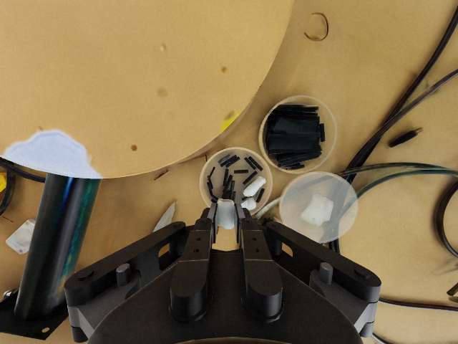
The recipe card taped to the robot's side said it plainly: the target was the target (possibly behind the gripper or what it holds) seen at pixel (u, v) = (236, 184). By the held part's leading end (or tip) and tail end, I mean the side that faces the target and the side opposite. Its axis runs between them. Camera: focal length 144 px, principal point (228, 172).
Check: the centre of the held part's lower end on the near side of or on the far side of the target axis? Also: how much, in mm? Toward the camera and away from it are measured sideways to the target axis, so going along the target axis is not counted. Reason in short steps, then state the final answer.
Leading end at (225, 212), target at (236, 184)
Gap along the axis ≈ 28.2 mm
Pushed straight in, it lands at (225, 202)
Its miss has a component of 17.1 px to the far side
Scale that way ≈ 0.77 px/mm
Offset = 17.1 / 0.77 = 22.2 mm
Final answer: 22.2 mm to the far side
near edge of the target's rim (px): (232, 148)
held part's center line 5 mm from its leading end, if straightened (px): (225, 214)
